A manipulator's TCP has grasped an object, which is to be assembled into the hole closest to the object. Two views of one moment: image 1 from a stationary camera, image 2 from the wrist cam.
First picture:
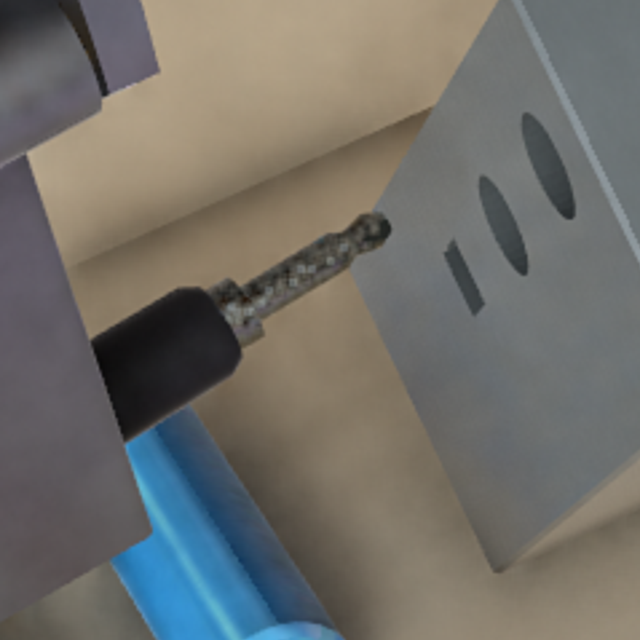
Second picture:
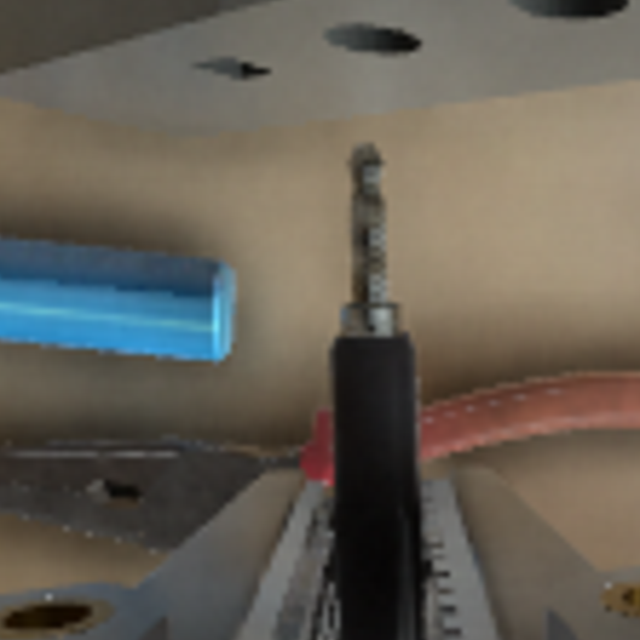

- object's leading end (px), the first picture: (387, 220)
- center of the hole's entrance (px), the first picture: (503, 225)
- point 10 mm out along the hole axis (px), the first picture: (399, 271)
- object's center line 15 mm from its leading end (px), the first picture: (240, 310)
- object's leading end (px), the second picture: (364, 143)
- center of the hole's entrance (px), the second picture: (372, 40)
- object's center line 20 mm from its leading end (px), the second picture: (372, 363)
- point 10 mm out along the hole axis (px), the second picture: (365, 154)
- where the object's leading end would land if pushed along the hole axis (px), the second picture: (372, 22)
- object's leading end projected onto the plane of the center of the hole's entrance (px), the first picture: (491, 174)
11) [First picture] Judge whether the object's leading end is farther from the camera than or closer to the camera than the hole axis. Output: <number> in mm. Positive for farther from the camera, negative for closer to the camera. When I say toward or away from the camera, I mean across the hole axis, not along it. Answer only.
-3
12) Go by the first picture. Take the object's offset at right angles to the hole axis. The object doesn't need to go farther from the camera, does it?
Yes, it does.
